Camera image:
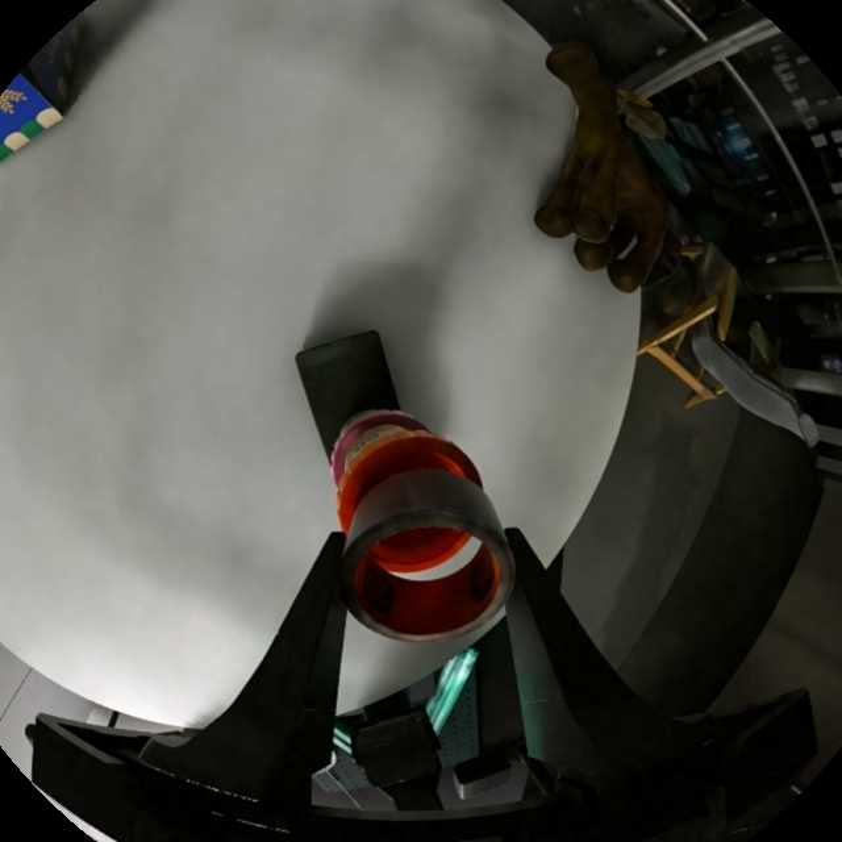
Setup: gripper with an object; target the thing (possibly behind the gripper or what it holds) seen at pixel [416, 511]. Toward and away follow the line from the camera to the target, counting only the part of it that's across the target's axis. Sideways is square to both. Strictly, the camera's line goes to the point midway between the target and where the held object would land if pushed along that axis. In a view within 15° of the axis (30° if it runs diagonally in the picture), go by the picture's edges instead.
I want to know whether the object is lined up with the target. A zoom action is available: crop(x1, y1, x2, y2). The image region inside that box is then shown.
crop(280, 370, 560, 650)
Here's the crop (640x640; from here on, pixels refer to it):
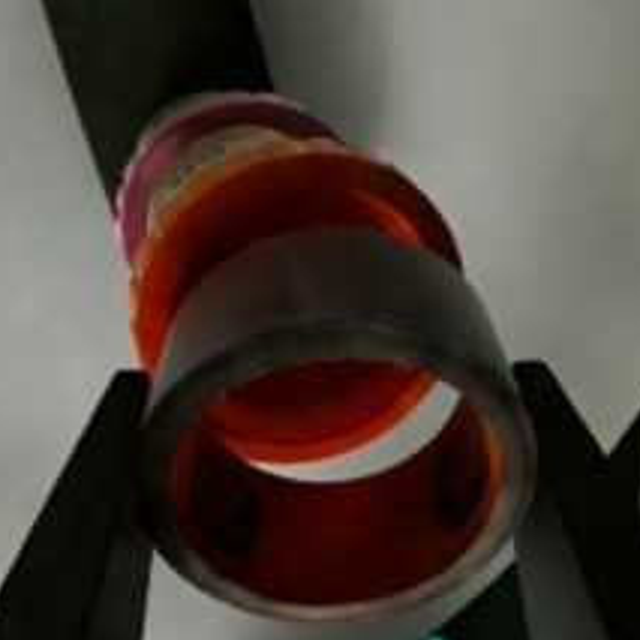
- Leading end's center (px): (330, 377)
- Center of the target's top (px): (310, 324)
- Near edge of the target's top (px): (221, 183)
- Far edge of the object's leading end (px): (402, 487)
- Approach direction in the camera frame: [-0.28, -0.18, 0.94]
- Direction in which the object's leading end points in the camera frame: [-0.03, -0.26, 0.97]
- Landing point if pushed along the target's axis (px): (315, 355)
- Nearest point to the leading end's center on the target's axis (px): (324, 345)
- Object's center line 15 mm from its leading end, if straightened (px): (365, 432)
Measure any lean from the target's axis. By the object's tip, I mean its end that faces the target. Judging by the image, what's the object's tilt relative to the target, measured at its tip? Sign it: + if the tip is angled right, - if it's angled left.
15°
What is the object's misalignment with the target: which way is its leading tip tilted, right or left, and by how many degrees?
Right, 15 degrees
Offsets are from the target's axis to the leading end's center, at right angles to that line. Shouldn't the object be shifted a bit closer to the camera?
Yes
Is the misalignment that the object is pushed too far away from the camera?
Yes
